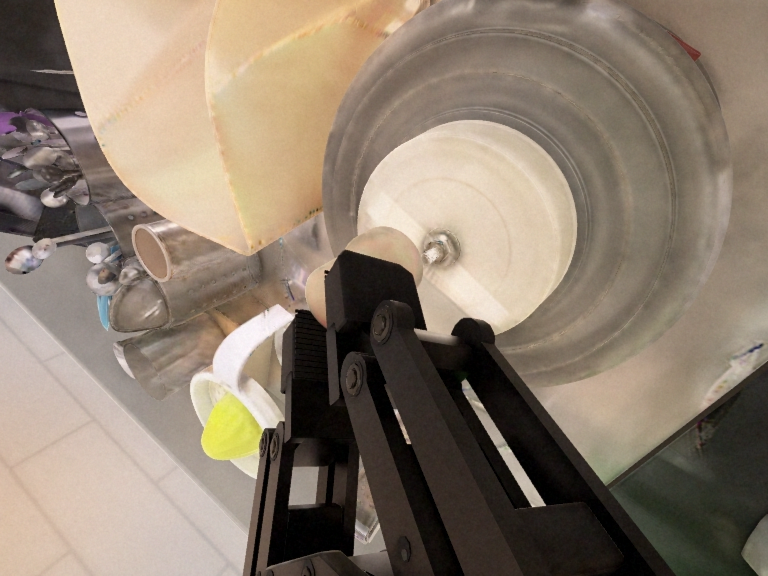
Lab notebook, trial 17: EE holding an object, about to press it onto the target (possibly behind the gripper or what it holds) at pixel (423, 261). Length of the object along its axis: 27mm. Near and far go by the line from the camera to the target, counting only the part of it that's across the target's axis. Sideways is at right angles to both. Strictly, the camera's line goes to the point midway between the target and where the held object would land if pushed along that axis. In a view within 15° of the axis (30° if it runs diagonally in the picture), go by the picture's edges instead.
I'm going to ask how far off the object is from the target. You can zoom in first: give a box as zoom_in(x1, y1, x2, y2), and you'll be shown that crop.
zoom_in(350, 170, 510, 330)
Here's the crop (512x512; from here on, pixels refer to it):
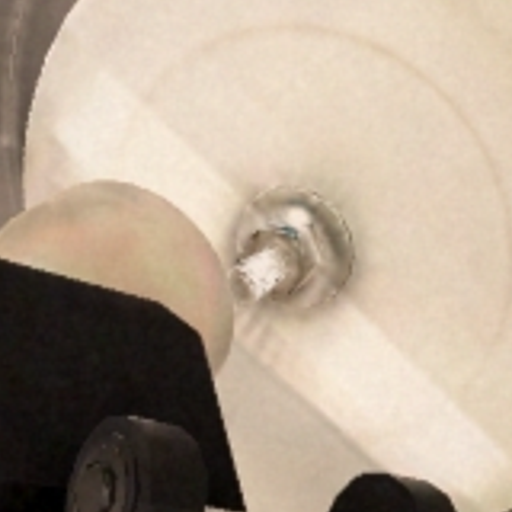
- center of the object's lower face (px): [124, 297]
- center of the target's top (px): [235, 291]
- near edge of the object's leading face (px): [209, 235]
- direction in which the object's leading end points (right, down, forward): [0.50, -0.41, 0.76]
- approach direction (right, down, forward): [0.53, -0.39, 0.76]
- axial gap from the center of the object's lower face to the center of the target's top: 29 mm
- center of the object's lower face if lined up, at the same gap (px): [98, 394]
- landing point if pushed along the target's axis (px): [264, 206]
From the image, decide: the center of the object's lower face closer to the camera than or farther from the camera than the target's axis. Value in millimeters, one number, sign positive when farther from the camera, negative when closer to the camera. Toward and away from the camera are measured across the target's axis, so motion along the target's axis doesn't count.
-9
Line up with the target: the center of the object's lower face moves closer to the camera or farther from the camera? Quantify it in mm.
farther, 9 mm
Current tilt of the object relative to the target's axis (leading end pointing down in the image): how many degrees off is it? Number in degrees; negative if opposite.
-1.8
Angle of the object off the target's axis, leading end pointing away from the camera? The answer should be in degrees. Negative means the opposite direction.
+0.6
